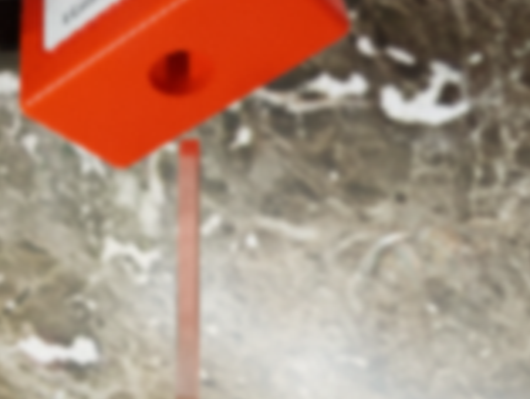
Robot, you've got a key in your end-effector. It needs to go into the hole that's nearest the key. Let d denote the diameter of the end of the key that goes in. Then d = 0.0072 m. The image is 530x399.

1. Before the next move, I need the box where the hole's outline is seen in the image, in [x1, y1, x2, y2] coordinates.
[148, 50, 216, 96]

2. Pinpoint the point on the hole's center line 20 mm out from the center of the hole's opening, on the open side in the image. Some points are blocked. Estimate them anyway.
(201, 211)

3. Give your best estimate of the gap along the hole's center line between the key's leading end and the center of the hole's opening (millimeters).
10.3

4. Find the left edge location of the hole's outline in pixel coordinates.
(147, 78)

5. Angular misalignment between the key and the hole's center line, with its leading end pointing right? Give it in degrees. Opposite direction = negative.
8

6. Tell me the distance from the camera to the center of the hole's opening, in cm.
10.5 cm

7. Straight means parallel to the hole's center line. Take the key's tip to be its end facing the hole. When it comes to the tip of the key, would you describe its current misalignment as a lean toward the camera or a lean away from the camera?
Toward

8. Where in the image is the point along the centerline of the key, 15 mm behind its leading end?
(188, 271)

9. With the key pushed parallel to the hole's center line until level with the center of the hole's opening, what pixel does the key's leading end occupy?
(180, 76)

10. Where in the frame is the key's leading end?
(189, 142)

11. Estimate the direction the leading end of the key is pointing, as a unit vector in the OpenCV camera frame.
[0.01, -0.92, 0.38]

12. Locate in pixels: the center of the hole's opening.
(182, 73)

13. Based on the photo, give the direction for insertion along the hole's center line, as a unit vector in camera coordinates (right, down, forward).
[-0.11, -0.76, 0.64]

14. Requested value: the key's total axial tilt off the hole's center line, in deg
19
